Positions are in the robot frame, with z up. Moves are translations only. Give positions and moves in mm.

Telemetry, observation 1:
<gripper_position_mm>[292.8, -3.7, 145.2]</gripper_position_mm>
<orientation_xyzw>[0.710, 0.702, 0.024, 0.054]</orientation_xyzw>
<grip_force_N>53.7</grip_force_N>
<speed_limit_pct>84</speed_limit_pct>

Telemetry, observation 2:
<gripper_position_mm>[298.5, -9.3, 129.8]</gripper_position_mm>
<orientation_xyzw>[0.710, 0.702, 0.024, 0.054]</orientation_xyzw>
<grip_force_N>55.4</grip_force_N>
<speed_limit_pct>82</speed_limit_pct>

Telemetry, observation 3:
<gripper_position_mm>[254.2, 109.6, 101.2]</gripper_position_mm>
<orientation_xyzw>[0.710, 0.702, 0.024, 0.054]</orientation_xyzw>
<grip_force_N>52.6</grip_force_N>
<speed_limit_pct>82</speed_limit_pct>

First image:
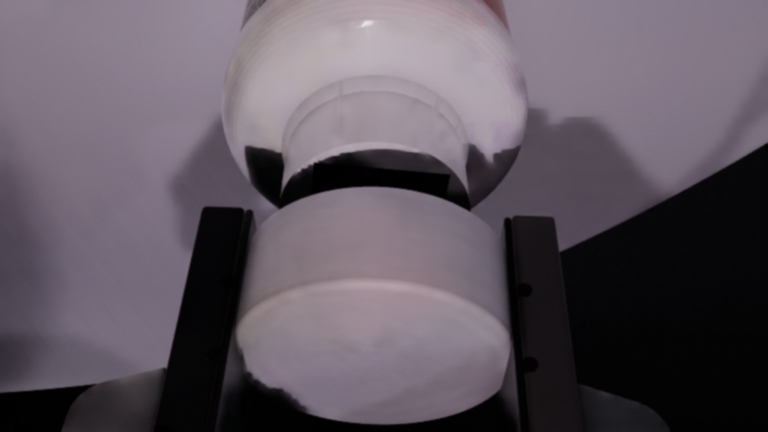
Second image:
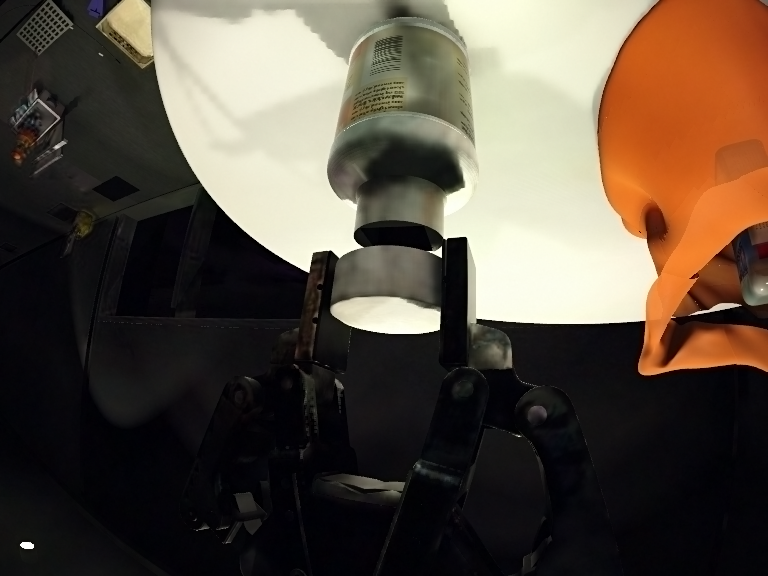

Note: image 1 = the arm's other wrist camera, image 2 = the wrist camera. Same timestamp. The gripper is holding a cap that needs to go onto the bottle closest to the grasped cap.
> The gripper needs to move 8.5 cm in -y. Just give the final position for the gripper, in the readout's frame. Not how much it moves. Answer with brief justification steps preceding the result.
Now at [254.2, 109.6, 101.2]
Move by [0.0, -85.0, 0.0]
x: 254.2 + 0.0 = 254.2
y: 109.6 - 85.0 = 24.6
z: 101.2 + 0.0 = 101.2
=> [254.2, 24.6, 101.2]
